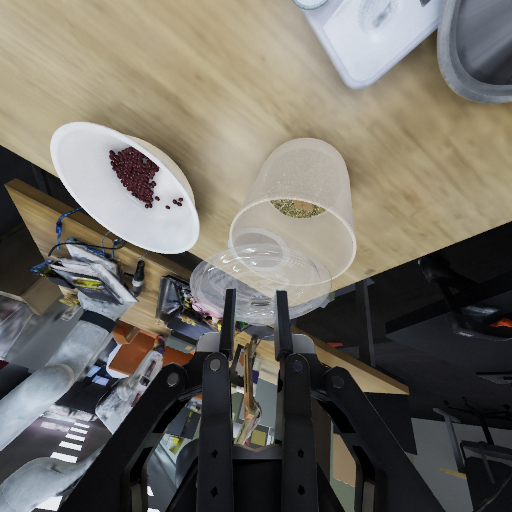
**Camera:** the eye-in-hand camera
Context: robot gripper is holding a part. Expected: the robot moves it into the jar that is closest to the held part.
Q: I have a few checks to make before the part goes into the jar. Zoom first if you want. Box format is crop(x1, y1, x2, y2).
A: crop(180, 100, 430, 350)
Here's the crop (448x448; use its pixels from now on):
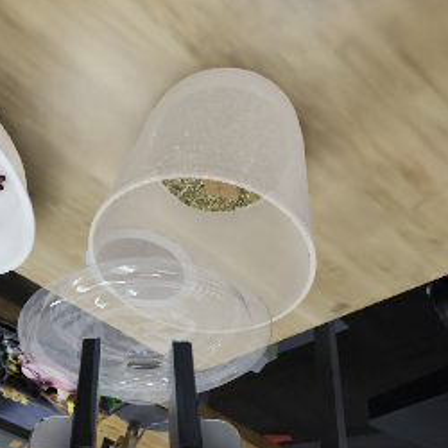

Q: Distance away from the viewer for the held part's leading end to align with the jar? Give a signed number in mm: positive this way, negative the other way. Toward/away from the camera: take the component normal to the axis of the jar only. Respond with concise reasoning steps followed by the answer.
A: Leading end at (144, 319), jar at (193, 270)
Gap along the axis ≈ 20.9 mm
Pushed straight in, it lands at (155, 280)
Its miss has a component of 19.2 px away from the viewer
Scale that way ≈ 1.58 px/mm
Offset = 19.2 / 1.58 = 12.2 mm
Answer: -12.2

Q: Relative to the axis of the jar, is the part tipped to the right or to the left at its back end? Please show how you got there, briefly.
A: Leading end at (144, 319)
30 mm back along its center line: (145, 393)
If it were straight, that would be at (123, 390)
The difference has a component of 21.5 px to the right
At about 2.93 px/mm, that's 21.5 / 2.93 = 7.3 mm
Its back end leans asin(7.3 / 30) = 14° that way, so its leading end points to the left
Answer: Right
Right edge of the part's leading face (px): (239, 324)
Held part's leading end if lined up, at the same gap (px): (184, 311)
